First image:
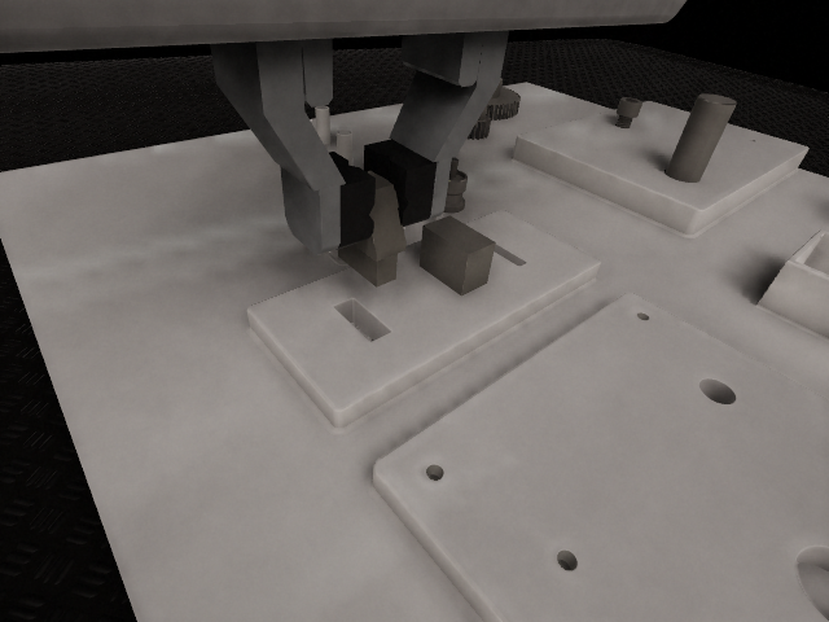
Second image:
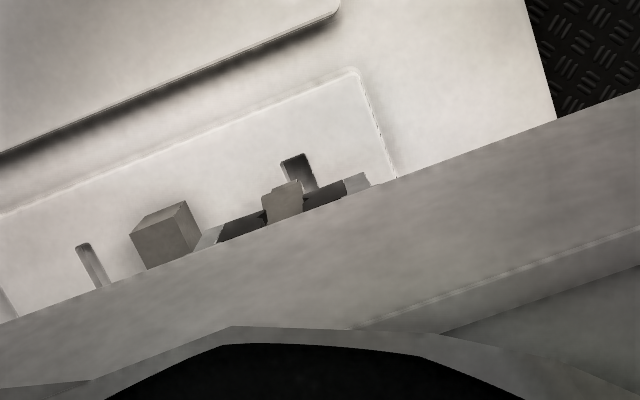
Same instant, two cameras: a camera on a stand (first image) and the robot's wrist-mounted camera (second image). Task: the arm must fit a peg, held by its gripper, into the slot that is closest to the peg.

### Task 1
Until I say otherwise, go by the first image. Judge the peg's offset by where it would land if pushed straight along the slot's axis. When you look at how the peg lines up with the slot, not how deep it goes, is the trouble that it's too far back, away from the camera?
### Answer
Yes
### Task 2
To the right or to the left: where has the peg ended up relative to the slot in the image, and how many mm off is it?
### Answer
To the right, 1 mm
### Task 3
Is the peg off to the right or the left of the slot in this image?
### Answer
The right
